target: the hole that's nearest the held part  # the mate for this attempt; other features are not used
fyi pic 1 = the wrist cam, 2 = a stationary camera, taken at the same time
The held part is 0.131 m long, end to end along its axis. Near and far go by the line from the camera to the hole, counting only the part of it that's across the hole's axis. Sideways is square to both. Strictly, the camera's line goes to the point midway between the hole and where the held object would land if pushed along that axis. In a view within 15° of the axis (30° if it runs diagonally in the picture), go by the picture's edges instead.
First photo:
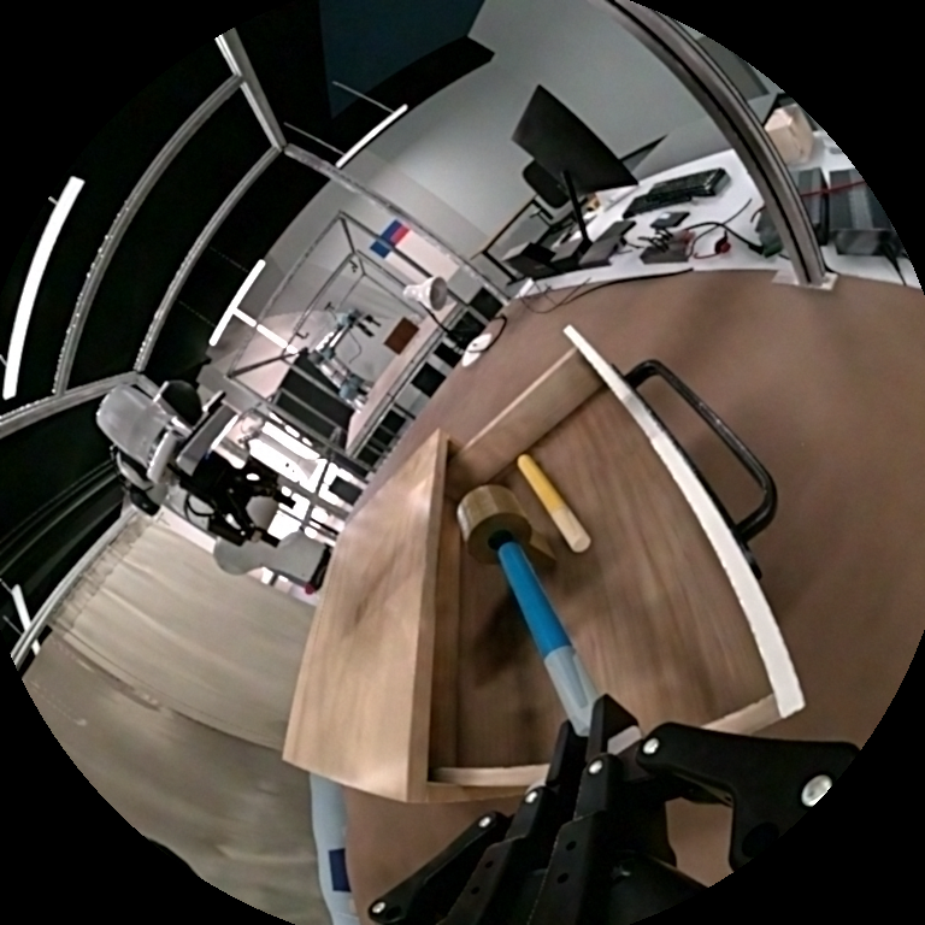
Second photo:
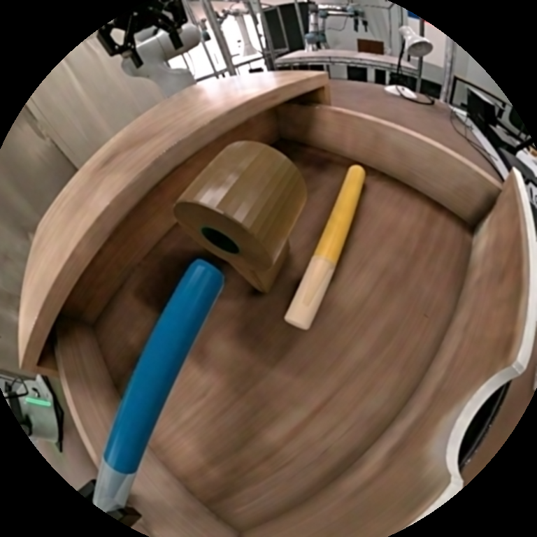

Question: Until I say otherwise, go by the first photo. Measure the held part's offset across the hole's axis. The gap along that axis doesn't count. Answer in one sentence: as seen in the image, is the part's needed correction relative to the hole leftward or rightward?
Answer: Its needed correction is leftward.
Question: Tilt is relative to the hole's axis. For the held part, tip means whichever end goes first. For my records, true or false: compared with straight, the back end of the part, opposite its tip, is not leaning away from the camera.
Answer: True
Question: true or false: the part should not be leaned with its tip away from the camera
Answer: true
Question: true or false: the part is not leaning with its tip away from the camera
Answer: false
